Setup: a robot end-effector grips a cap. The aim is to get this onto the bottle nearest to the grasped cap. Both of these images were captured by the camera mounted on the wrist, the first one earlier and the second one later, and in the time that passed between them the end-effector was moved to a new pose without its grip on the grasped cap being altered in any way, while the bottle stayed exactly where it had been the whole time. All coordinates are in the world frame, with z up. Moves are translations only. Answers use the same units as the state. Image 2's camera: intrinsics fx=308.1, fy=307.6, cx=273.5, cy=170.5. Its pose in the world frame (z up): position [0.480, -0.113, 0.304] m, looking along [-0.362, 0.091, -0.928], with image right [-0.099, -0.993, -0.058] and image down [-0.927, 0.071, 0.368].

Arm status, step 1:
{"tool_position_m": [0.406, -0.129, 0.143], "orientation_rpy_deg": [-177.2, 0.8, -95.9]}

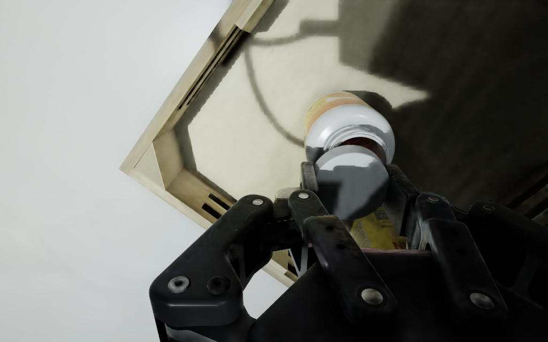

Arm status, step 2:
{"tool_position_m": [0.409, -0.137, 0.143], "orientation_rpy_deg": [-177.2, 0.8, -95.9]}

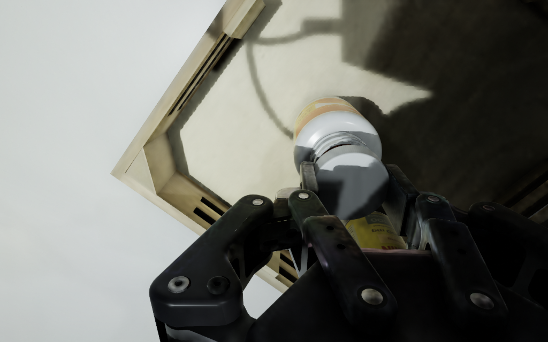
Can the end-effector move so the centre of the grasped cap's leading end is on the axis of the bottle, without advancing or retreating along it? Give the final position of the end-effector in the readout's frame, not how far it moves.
[0.411, -0.137, 0.143]

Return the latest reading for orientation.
[-177.2, 0.8, -95.9]

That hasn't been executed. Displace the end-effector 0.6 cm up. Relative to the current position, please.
[0.000, 0.000, 0.006]

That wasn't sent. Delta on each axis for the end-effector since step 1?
[0.003, -0.008, 0.000]
